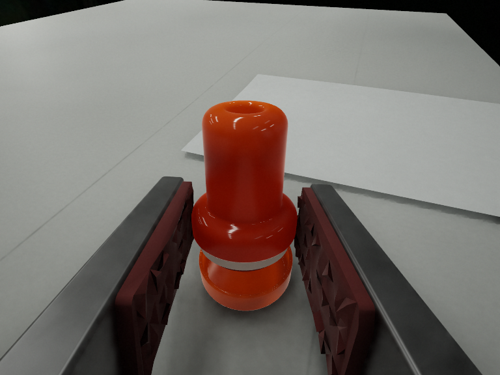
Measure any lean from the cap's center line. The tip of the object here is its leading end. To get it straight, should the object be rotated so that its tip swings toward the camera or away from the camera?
Away from the camera
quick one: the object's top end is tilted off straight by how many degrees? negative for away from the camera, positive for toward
-10.0°
